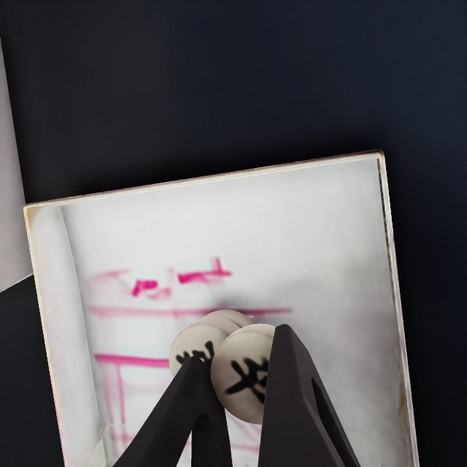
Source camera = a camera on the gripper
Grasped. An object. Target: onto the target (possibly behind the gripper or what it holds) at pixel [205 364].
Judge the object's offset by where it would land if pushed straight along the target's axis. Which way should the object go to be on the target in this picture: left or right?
left

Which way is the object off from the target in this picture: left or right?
right

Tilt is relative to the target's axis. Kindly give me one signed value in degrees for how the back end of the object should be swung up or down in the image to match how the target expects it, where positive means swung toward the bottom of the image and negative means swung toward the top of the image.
+3°

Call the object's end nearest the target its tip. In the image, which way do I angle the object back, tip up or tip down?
Tip up

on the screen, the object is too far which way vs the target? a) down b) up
b
